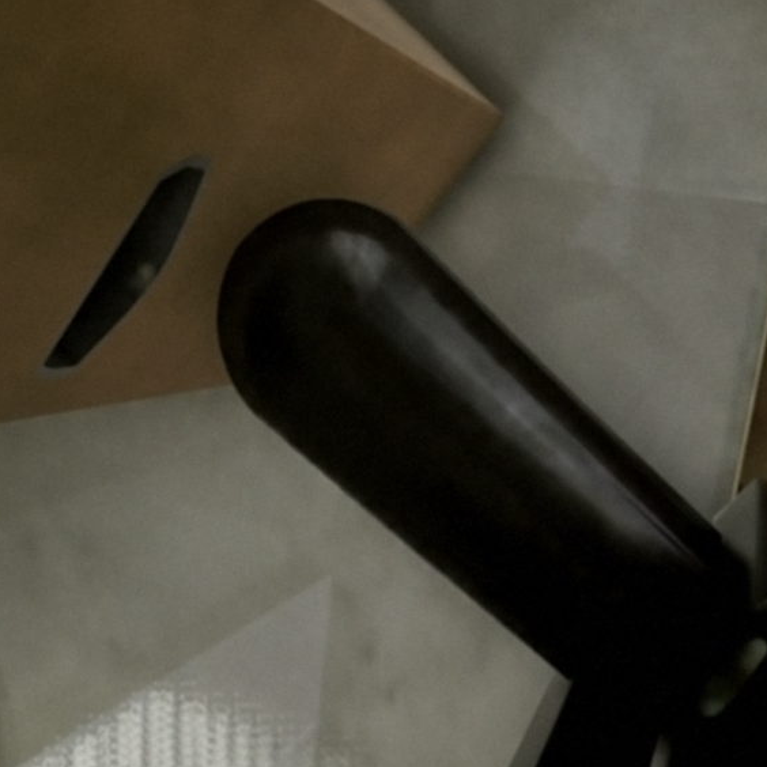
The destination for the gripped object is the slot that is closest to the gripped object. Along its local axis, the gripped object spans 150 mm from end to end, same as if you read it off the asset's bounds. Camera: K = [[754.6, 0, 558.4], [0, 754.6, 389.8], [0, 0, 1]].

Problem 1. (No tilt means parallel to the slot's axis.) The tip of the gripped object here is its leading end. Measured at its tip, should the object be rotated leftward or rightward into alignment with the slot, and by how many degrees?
Rightward, 7°
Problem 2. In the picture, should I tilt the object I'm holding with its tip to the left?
No
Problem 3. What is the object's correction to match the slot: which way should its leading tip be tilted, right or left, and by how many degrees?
Right, 7 degrees
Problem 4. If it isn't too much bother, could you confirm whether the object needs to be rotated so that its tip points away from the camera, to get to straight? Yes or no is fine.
Yes
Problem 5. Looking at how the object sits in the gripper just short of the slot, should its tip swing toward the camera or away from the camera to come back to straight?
Its tip should swing 6° away from the camera.
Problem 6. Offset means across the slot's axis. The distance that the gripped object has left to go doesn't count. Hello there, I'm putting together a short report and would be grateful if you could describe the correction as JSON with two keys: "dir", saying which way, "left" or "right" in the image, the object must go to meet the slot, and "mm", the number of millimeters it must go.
{"dir": "left", "mm": 9.2}
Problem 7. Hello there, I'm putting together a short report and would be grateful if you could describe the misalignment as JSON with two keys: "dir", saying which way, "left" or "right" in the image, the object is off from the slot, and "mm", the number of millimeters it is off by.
{"dir": "right", "mm": 9.2}
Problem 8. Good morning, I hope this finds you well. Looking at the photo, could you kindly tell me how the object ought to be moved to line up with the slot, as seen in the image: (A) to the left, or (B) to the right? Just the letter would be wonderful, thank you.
A
